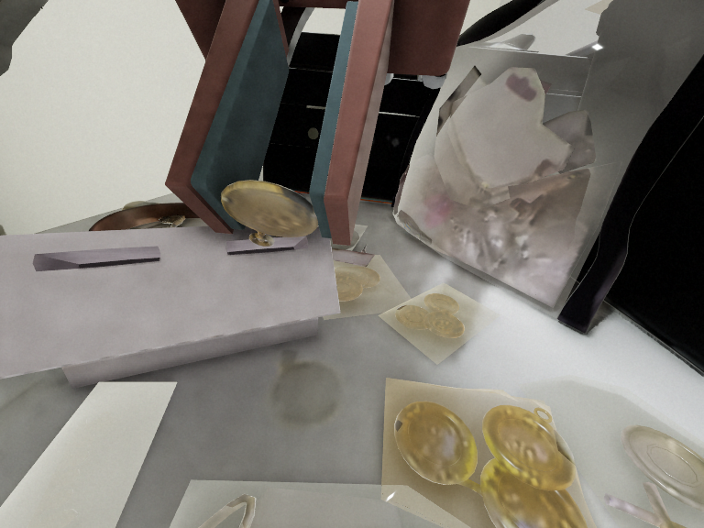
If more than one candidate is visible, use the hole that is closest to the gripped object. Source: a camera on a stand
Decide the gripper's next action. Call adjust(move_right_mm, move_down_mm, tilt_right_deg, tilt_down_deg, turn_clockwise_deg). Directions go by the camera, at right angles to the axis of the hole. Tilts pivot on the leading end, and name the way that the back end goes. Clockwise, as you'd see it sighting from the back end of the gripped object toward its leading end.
adjust(2.5, 0.0, -1, 9, -20)
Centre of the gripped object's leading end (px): (260, 244)
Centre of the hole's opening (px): (269, 245)
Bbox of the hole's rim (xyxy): [225, 236, 308, 255]
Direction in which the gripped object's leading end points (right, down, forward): [-0.41, 0.26, 0.87]
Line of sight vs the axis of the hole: 12°
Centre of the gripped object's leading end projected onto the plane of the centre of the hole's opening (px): (260, 244)
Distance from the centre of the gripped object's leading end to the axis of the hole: 2.5 mm
